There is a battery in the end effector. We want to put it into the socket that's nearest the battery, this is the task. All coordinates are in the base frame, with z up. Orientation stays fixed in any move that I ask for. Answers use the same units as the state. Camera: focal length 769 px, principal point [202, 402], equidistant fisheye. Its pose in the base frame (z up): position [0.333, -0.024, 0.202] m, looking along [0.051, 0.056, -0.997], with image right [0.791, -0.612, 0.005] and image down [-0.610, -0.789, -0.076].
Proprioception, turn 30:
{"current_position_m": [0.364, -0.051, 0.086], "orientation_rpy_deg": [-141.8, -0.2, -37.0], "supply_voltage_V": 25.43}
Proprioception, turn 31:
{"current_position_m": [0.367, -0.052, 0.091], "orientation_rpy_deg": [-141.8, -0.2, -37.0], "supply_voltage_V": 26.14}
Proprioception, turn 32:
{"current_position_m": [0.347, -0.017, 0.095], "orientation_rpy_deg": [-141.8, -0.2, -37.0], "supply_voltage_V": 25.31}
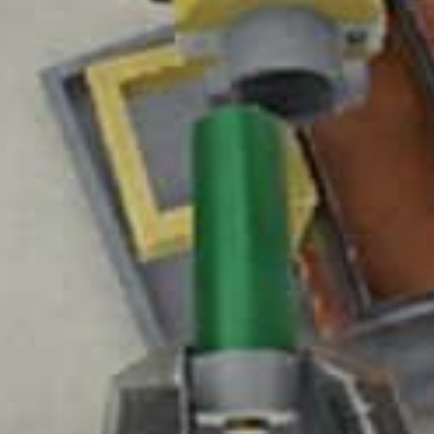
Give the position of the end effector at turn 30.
[0.364, -0.051, 0.086]
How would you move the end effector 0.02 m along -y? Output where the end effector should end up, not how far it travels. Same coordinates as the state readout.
[0.347, -0.037, 0.095]
